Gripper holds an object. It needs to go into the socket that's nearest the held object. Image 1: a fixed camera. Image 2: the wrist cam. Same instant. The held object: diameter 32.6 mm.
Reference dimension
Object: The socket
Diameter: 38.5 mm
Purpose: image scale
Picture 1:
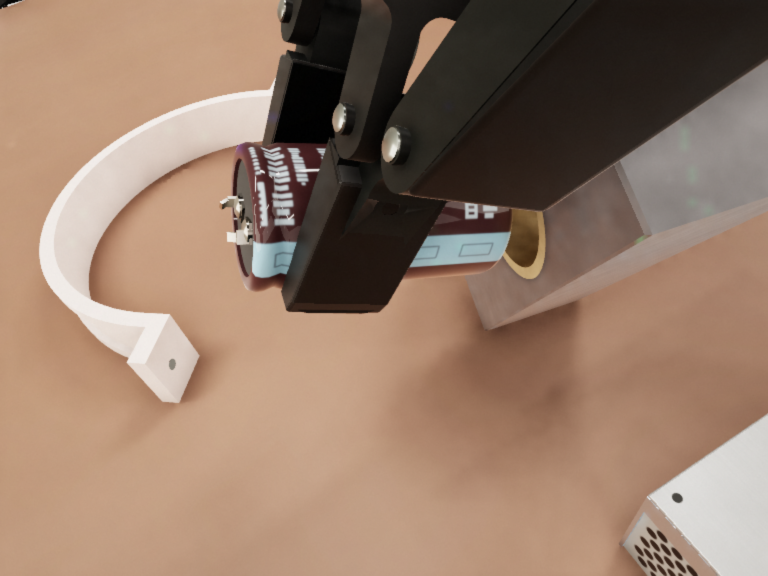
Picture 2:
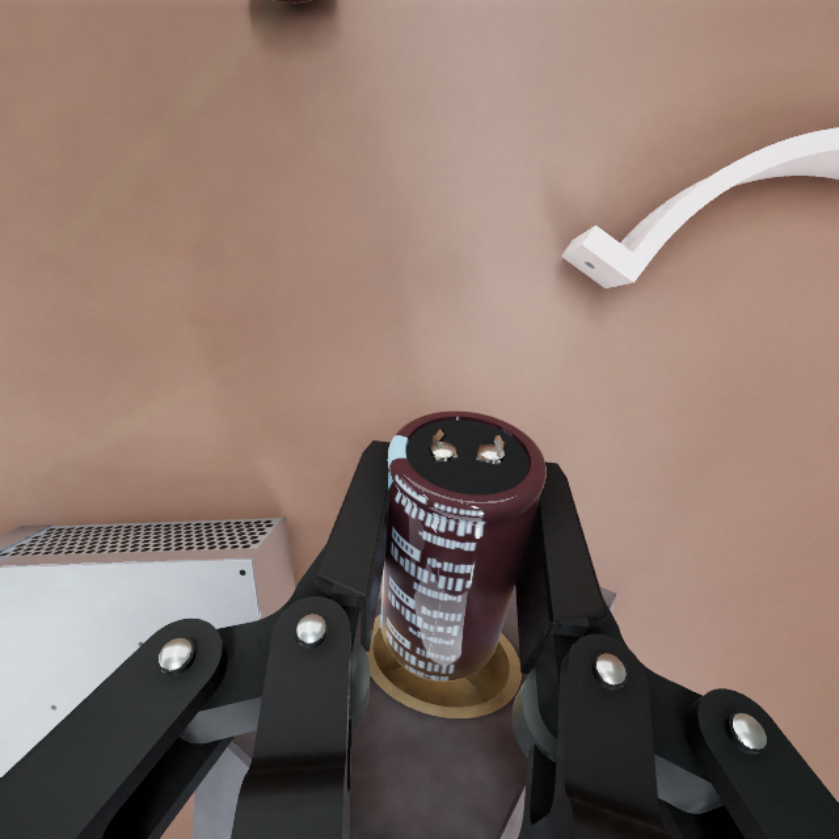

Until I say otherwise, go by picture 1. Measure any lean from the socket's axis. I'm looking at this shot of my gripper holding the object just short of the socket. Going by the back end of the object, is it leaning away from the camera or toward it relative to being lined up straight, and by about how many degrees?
Toward the camera, 18°

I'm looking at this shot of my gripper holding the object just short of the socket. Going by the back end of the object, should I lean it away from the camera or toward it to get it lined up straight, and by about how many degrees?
Away from the camera, 18°

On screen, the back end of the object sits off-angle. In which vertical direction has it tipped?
Up

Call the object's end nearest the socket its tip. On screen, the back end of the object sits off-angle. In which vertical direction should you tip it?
Down

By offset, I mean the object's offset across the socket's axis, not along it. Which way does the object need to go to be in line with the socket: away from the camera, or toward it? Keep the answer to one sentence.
It needs to go away from the camera.

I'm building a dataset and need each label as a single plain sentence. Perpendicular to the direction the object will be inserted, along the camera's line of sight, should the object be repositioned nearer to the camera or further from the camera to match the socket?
It should be repositioned further from the camera.
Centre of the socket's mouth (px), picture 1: (504, 198)
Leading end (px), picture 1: (477, 211)
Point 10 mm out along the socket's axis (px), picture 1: (469, 209)
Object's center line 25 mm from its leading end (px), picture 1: (390, 214)
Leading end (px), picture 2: (439, 624)
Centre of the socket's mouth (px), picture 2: (441, 651)
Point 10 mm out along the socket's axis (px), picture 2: (446, 620)
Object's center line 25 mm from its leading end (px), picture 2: (449, 565)
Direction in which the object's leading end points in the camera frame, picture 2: [-0.07, 0.83, 0.56]
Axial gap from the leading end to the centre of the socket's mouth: 8 mm
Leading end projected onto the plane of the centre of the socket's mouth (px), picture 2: (434, 650)
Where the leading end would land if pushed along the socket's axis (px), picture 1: (507, 202)

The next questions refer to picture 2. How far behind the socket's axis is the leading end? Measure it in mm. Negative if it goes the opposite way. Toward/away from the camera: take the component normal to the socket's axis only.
0
